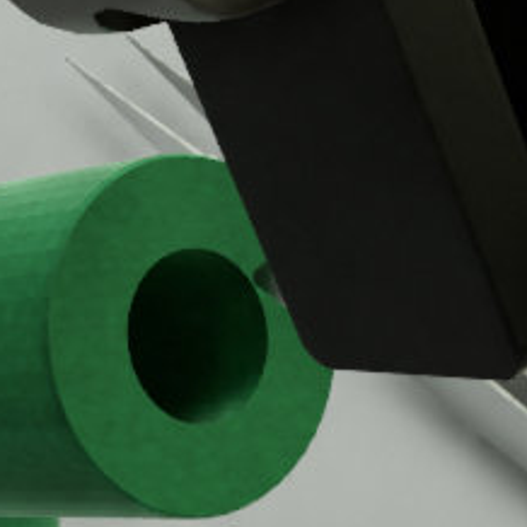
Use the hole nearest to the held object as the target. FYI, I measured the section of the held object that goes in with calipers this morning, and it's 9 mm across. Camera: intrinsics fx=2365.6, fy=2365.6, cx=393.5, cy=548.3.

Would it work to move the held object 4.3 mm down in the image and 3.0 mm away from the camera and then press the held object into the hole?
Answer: No. Swing the held object's rear end 4° up in the image and 4° away from the camera, pivoting on its leading end. Then make that move, and push it straight in.
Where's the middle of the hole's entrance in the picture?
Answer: (199, 336)
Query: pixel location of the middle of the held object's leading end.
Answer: (259, 276)
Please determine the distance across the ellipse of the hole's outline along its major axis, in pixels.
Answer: 177 px
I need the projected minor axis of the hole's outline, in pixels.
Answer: 139 px
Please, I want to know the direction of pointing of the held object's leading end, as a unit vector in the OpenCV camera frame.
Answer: [-0.63, -0.10, 0.77]
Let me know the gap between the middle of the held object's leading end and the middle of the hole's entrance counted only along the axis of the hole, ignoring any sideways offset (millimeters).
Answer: 12.3 mm
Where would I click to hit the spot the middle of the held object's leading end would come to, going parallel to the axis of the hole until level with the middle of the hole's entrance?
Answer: (164, 286)
